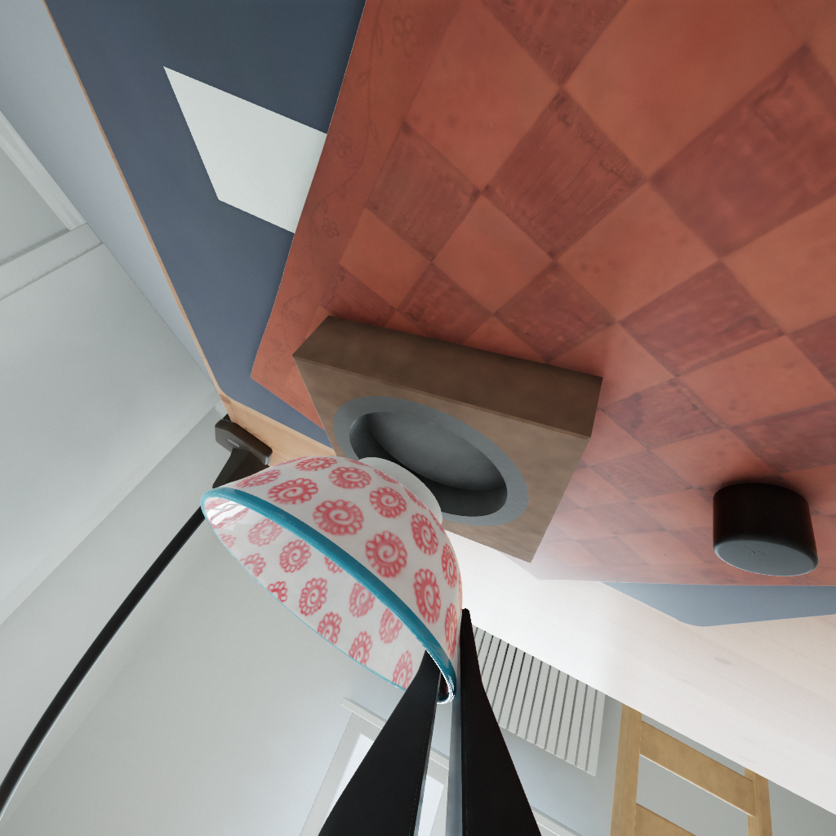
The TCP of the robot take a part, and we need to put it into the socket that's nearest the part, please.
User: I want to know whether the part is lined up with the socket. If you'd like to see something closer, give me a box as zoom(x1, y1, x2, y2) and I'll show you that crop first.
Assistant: zoom(230, 340, 570, 680)
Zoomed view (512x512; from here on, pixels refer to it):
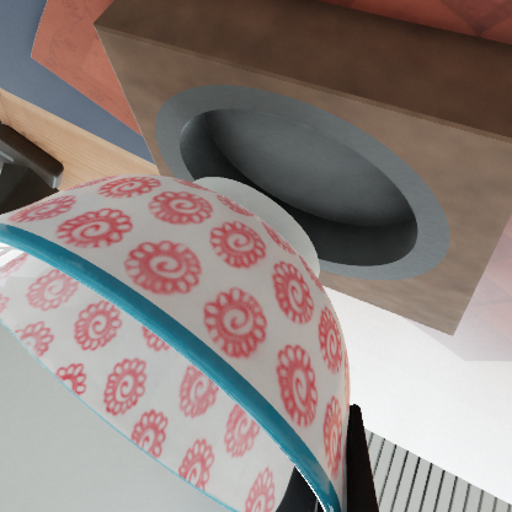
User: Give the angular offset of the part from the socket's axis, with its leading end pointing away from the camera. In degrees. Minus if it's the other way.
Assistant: 7
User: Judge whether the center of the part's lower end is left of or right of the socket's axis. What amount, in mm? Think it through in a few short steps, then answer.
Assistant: Leading end at (251, 233), socket at (291, 196)
Gap along the axis ≈ 16.4 mm
Pushed straight in, it lands at (272, 192)
Its miss has a component of 18.5 px left
Scale that way ≈ 2.99 px/mm
Offset = 18.5 / 2.99 = 6.2 mm
=> 6.2 mm left
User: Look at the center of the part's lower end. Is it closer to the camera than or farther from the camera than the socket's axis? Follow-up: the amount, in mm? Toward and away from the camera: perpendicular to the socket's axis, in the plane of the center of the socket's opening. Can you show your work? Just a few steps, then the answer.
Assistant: Leading end at (251, 233), socket at (291, 196)
Gap along the axis ≈ 16.4 mm
Pushed straight in, it lands at (272, 192)
Its miss has a component of 5.6 px farther from the camera
Scale that way ≈ 1.34 px/mm
Offset = 5.6 / 1.34 = 4.2 mm
=> 4.2 mm farther
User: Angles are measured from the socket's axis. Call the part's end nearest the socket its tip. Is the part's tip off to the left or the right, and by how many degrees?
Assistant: The right, 8°
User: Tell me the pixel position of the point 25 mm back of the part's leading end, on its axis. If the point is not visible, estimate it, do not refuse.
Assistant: (206, 294)
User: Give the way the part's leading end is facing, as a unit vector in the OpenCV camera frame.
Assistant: [0.50, -0.59, 0.63]
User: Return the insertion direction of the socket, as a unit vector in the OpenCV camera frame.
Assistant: [0.40, -0.73, 0.55]
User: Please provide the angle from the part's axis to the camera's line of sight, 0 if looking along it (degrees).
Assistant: 62
